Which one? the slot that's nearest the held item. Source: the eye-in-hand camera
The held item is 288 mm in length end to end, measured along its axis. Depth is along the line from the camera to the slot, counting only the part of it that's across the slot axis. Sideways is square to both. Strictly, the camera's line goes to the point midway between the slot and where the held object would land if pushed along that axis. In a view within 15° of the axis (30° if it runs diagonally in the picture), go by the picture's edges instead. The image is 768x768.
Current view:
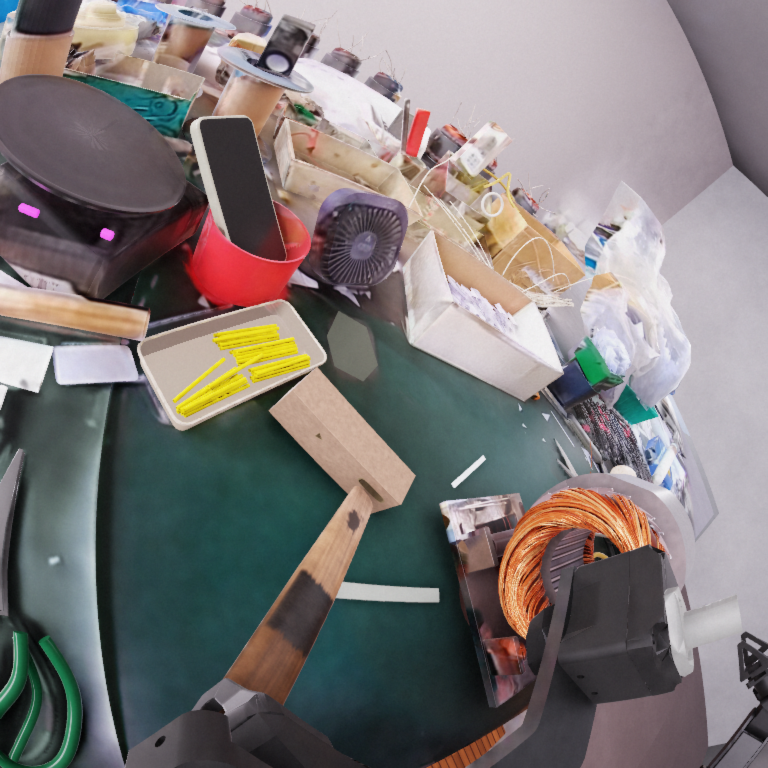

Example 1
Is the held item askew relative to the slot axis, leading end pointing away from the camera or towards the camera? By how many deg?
away, 22.6°
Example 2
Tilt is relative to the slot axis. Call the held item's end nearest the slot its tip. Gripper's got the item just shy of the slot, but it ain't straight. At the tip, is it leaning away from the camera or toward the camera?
Away
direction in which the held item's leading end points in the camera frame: [0.21, -0.22, 0.95]
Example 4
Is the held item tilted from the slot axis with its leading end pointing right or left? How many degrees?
left, 1.7°
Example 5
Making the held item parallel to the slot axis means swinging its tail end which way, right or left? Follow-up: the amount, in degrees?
left, 1.7°
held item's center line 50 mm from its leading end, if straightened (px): (334, 543)
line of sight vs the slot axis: 54.7°
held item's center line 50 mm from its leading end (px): (345, 529)
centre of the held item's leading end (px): (365, 493)
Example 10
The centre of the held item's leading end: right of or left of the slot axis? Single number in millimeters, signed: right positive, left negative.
-2.6
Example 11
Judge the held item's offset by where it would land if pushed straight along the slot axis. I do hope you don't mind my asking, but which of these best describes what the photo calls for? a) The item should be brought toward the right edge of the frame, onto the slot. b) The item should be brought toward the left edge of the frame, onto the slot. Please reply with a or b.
a
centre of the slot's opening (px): (371, 490)
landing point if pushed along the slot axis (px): (367, 490)
